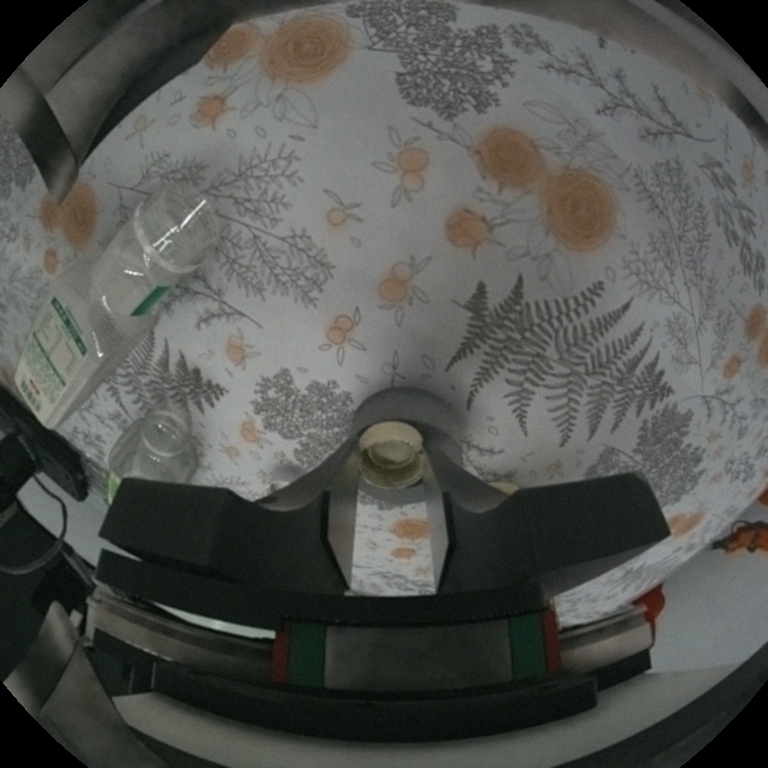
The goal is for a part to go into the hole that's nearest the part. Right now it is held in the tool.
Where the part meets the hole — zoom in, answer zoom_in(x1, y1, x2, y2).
zoom_in(280, 340, 470, 530)
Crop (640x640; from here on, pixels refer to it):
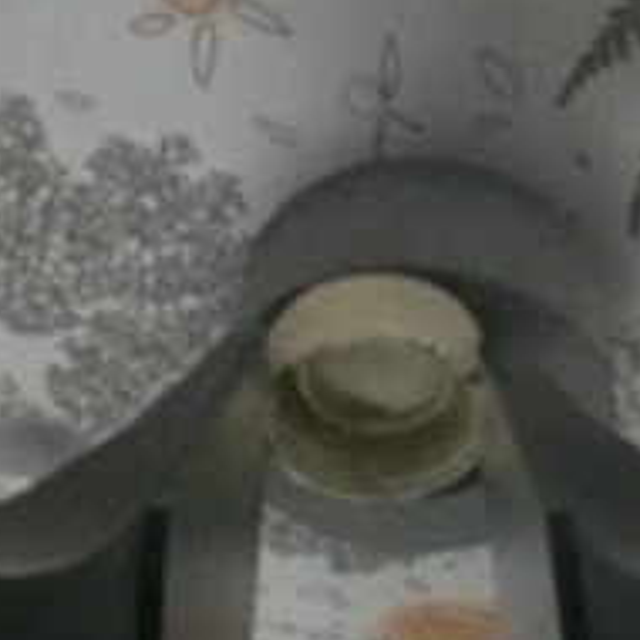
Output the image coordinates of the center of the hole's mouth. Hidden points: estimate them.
[411, 430]
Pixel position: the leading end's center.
[376, 358]
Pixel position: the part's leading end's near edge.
[381, 272]
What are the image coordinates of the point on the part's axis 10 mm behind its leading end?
[375, 408]
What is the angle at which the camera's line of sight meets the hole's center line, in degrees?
45.1°
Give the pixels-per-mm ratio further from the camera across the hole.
4.6
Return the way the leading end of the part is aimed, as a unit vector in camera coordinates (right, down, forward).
[0.03, -0.51, 0.86]
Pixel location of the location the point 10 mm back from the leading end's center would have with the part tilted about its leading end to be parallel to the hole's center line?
[371, 408]
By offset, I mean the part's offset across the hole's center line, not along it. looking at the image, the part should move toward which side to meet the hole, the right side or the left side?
the right side
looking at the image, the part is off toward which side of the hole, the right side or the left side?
the left side
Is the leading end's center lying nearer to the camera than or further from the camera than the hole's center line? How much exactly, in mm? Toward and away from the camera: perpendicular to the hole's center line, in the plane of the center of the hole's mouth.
nearer, 19 mm
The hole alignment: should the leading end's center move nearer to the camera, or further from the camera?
further
